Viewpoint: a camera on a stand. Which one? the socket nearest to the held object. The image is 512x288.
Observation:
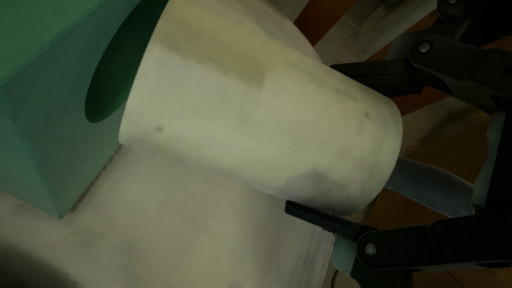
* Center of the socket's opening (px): [135, 57]
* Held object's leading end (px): [148, 68]
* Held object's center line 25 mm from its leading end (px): [208, 94]
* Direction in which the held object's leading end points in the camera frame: [-0.89, -0.35, -0.29]
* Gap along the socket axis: 7.9 mm
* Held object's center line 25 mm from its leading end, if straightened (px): [203, 103]
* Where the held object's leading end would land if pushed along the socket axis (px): [130, 57]
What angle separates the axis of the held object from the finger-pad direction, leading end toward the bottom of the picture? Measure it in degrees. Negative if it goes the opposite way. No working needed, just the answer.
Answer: -1
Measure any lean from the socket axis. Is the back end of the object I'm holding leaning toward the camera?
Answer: No.
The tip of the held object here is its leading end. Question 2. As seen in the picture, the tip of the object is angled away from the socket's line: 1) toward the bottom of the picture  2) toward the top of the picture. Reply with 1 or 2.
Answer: 1
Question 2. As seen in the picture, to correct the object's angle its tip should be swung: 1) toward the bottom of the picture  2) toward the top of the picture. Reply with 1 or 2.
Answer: 2
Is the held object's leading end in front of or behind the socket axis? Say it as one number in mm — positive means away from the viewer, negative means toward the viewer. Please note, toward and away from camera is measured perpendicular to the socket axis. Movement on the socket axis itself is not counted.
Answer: -5.0
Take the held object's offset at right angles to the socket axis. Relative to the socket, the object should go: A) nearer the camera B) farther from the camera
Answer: B
